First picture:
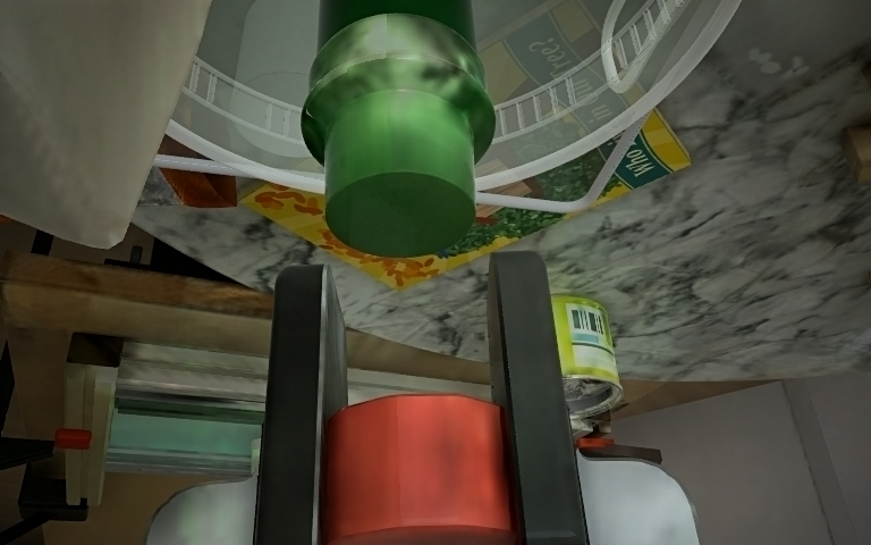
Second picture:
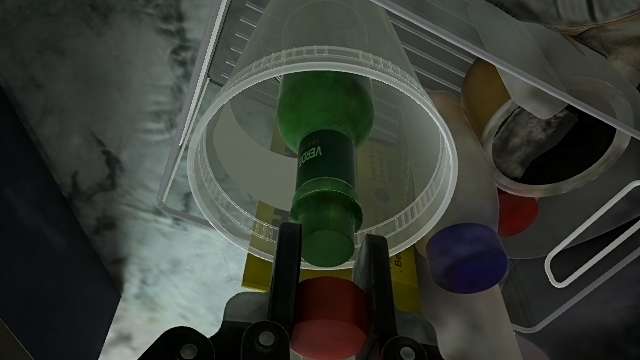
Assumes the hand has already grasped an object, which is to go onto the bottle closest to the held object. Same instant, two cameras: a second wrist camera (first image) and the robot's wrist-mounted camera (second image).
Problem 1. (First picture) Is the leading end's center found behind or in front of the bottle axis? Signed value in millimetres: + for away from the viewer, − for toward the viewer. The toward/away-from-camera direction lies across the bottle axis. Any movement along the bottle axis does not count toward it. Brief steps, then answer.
The first picture: leading end at (418, 426), bottle at (401, 219)
The second picture: leading end at (326, 298), bottle at (326, 249)
Let g be the gap along the axis, d the offset away from the first picture's camera, and s the offset to the right in the first picture
s ≈ 1.4 mm
In the first picture it looks 25.8 mm out along the axis: 0.82 g + 0.57 d = 25.8
In the second picture it looks 15.0 mm out along the axis: 0.75 g - 0.64 d - 0.15 s = 15.0
Solving: g = 26.4 mm, d = 7.2 mm
Answer: 7.2
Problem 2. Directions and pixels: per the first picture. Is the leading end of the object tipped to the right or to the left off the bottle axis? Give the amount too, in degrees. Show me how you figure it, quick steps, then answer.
Leading end at (418, 426)
10 mm back along its center line: (421, 508)
If it were straight, that would be at (422, 508)
The difference has a component of 0.4 px to the left
At about 8.5 px/mm, that's 0.4 / 8.5 = 0.0 mm
Its back end leans asin(0.0 / 10) = 0° that way
Answer: 0 degrees
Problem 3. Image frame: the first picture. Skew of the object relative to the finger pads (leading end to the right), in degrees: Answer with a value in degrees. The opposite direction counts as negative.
0
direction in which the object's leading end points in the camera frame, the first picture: [-0.04, -0.86, 0.51]
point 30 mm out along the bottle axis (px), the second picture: (325, 322)
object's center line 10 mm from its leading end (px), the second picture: (326, 327)
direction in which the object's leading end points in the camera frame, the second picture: [0.01, -0.66, 0.75]
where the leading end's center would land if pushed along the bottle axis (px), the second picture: (327, 235)
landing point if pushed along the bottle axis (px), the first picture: (412, 248)
